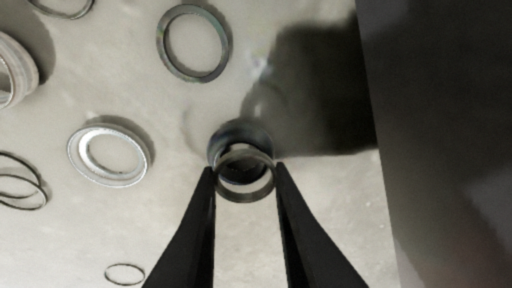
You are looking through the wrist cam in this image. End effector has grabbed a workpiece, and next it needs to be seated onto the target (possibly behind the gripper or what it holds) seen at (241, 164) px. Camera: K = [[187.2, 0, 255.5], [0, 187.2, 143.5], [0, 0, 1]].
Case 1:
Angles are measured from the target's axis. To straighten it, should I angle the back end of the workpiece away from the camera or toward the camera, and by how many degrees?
Toward the camera, 4 degrees

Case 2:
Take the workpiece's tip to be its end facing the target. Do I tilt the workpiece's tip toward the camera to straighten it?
No.

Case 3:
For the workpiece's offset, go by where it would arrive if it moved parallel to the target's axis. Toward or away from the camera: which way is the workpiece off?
Toward the camera

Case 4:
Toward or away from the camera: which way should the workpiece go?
Away from the camera
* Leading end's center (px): (245, 174)
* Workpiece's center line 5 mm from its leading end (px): (245, 180)
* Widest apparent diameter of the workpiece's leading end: 62 px
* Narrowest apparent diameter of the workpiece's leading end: 48 px
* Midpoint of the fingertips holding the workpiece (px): (244, 168)
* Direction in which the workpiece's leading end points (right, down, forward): [-0.09, -0.52, 0.85]
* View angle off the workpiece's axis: 41°
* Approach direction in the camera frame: [-0.09, -0.46, 0.88]
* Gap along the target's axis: 15.5 mm
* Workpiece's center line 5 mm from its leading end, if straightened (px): (245, 179)
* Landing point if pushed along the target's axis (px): (244, 159)
